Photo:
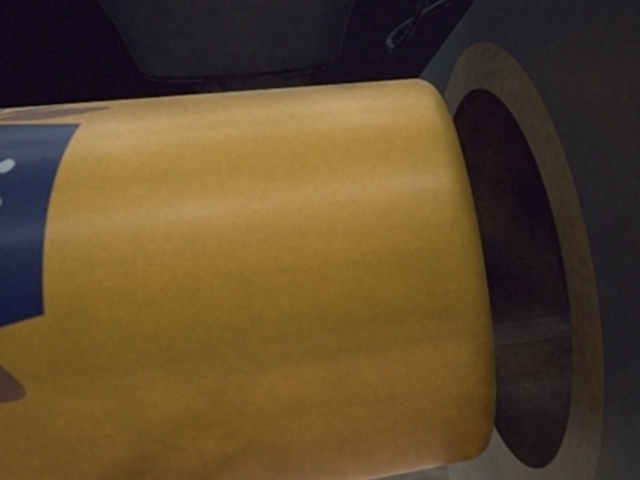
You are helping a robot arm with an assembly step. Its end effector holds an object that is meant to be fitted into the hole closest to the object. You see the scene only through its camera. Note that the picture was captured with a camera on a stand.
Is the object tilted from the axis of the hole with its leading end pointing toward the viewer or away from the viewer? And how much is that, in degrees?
Toward, 5°
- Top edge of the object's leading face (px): [428, 92]
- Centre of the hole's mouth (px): [487, 273]
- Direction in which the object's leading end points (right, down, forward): [0.98, -0.14, -0.12]
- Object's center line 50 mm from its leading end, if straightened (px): [154, 300]
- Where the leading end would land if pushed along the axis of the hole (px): [499, 256]
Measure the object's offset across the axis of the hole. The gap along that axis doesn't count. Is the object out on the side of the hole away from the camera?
No
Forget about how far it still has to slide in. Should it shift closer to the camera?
No
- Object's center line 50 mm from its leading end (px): [165, 300]
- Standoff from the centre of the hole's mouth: 0.007 m
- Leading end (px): [454, 262]
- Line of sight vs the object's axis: 83°
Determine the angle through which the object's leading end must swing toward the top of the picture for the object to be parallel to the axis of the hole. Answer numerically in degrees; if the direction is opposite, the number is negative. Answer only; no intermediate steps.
0
